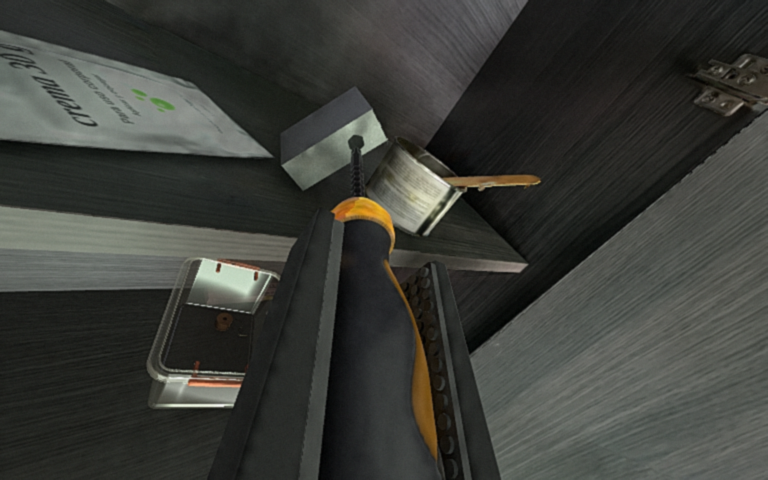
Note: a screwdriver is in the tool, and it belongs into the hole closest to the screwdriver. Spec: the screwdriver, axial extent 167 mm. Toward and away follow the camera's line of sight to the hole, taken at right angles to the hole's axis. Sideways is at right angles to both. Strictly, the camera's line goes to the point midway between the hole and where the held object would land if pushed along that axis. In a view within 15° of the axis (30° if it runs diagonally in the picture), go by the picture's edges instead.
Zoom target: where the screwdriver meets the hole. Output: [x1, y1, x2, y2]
[330, 100, 430, 200]
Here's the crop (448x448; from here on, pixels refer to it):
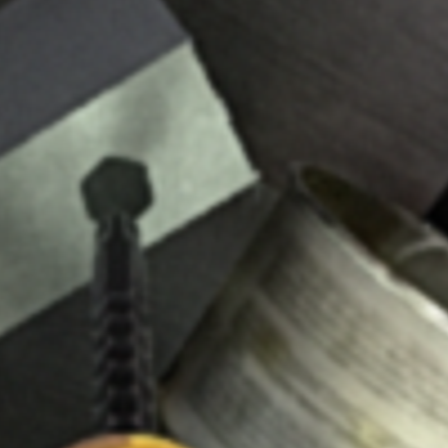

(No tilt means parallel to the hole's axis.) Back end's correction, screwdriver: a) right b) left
a

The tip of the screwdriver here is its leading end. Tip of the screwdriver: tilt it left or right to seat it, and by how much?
Left by 9.8°

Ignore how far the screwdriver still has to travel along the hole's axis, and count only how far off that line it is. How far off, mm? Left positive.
1.1 mm

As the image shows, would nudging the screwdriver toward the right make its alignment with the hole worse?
No

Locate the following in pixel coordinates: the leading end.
[117, 213]

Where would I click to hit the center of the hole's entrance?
[117, 192]

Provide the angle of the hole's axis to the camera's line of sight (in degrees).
24.5°

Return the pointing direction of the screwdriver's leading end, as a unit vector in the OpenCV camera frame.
[-0.08, -0.66, 0.74]

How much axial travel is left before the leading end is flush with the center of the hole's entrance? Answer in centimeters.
0.43 cm

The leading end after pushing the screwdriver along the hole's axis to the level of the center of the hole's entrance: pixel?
[110, 199]
